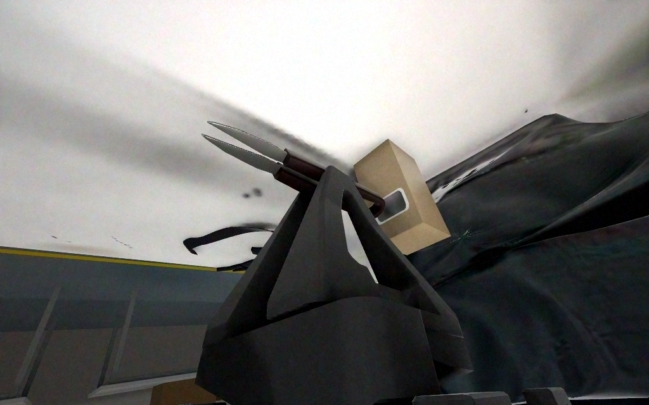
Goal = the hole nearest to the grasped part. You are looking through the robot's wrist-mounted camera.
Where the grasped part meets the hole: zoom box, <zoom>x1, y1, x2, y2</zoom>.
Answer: <zoom>340, 150, 440, 250</zoom>
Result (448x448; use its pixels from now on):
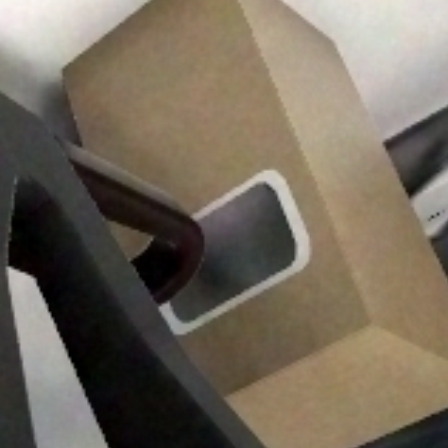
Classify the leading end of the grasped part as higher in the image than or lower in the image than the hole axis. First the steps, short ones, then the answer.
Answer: Leading end at (177, 269), hole at (223, 253)
Gap along the axis ≈ 12.4 mm
Pushed straight in, it lands at (226, 291)
Its miss has a component of 33.0 px toward the bottom of the picture
Scale that way ≈ 6.83 px/mm
Offset = 33.0 / 6.83 = 4.8 mm
So: lower
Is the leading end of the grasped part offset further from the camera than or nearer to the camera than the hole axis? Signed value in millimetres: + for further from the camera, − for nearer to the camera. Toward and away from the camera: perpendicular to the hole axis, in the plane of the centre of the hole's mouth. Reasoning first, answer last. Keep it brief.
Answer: Leading end at (177, 269), hole at (223, 253)
Gap along the axis ≈ 12.4 mm
Pushed straight in, it lands at (226, 291)
Its miss has a component of 19.9 px nearer to the camera
Scale that way ≈ 5.62 px/mm
Offset = 19.9 / 5.62 = 3.5 mm
So: -3.5
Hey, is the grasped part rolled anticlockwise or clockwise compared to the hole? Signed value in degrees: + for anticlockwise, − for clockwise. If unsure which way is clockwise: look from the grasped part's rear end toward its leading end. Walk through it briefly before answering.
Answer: Across its leading end, its midline runs from (157, 293) to (197, 244)
Matched to the hole, that would run from (152, 284) to (202, 253)
So it's rolled about 23° anticlockwise
So: +23
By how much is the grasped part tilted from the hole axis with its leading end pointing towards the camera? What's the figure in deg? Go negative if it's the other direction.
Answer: +1
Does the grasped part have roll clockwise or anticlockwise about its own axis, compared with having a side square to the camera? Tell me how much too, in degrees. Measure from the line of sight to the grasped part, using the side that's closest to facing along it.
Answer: 17° clockwise
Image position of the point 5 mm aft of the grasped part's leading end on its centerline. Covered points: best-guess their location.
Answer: (155, 258)
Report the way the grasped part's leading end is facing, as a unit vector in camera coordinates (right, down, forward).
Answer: [0.73, 0.30, 0.62]
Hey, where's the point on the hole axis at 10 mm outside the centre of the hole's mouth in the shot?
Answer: (183, 234)
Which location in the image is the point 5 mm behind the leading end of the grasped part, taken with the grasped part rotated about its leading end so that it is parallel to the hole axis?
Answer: (155, 259)
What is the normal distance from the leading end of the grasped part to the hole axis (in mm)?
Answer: 6.0
